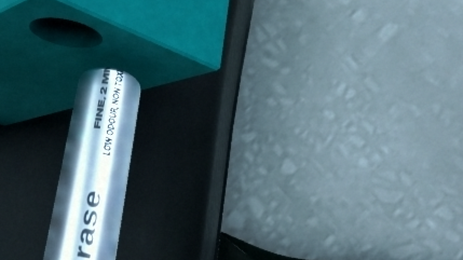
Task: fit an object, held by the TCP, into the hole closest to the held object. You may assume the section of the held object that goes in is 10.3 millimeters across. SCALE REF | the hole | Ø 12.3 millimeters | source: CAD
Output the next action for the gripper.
Swing the object's rear end 11° farther from the camera, pivoting on its leading end. Shift the object 9 mm left and 3 mm closer to the camera. Then guide it straight in.
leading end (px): (110, 81)
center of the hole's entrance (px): (65, 33)
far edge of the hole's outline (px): (64, 46)
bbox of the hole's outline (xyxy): [29, 17, 102, 47]
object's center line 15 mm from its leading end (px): (95, 164)
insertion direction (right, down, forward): [0.18, -0.90, 0.40]
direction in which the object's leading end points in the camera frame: [0.16, -0.80, 0.57]
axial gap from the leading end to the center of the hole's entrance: 6 mm
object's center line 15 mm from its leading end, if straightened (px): (93, 170)
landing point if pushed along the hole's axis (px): (116, 49)
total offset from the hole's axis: 9 mm
